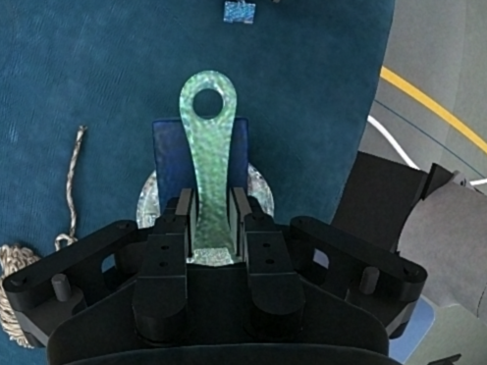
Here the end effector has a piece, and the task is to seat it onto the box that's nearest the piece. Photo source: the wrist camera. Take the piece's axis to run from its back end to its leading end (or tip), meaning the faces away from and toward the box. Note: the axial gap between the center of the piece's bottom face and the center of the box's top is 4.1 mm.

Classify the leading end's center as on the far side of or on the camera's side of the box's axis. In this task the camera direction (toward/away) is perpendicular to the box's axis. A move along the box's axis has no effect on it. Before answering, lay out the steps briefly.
Leading end at [212, 218], box at [206, 248]
Gap along the axis ≈ 4.1 mm
Pushed straight on, it lands at [211, 216]
Its miss has a component of 31.0 px towards the camera
Scale that way ≈ 1.51 px/mm
Offset = 31.0 / 1.51 = 20.5 mm
Answer: Camera's side
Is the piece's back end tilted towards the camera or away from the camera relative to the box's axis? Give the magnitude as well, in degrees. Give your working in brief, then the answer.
Leading end at [212, 218]
10 mm back along its center line: [213, 225]
If it were straight, that would be at [213, 225]
The difference has a component of 0.4 px towards the camera
At about 1.69 px/mm, that's 0.4 / 1.69 = 0.2 mm
Its back end leans asin(0.2 / 10) = 1° that way, so its leading end points away from the camera
Answer: Towards, 1°
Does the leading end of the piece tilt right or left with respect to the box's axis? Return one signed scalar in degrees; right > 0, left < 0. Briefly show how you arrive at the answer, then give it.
Leading end at [212, 218]
10 mm back along its center line: [213, 225]
If it were straight, that would be at [213, 225]
The difference has a component of 0.4 px left
At about 1.89 px/mm, that's 0.4 / 1.89 = 0.2 mm
Its back end leans asin(0.2 / 10) = 1° that way, so its leading end points right
Answer: 1
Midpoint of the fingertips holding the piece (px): [212, 209]
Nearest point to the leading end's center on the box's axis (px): [206, 252]
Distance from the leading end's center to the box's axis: 21.7 mm
